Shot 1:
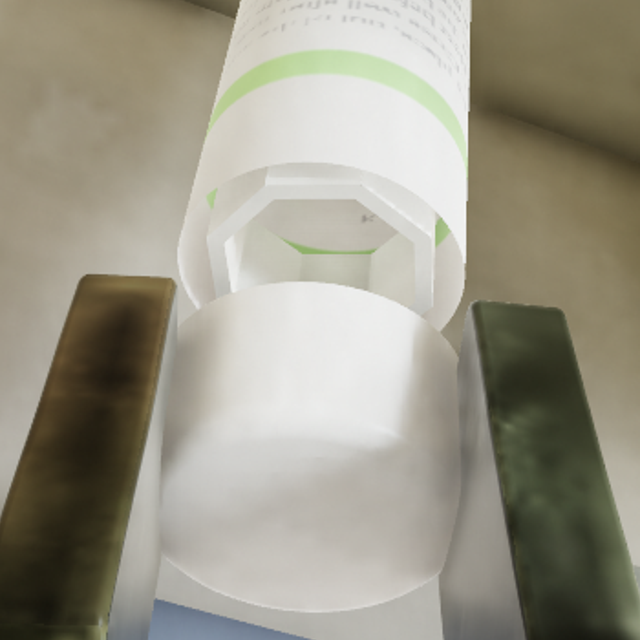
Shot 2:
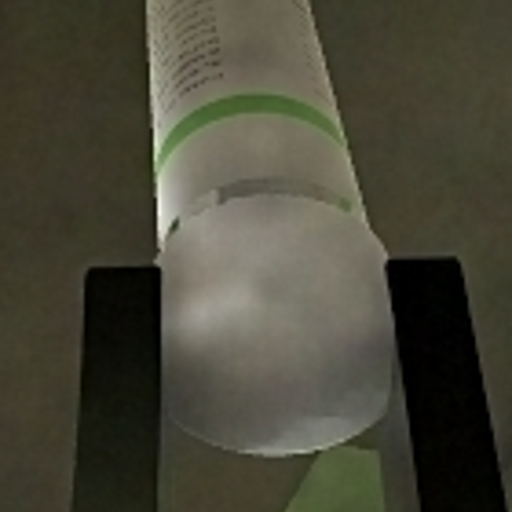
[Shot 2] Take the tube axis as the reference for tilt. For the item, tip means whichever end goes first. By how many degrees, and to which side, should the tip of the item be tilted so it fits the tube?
2° to the left

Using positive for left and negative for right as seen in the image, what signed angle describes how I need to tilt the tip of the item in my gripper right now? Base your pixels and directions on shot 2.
2°

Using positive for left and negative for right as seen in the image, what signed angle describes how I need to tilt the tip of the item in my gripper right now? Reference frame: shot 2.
2°

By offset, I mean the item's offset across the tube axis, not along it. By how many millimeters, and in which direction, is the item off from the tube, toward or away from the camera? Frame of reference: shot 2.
4.4 mm toward the camera

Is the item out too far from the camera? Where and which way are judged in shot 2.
No

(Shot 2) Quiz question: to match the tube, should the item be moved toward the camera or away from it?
Away from it
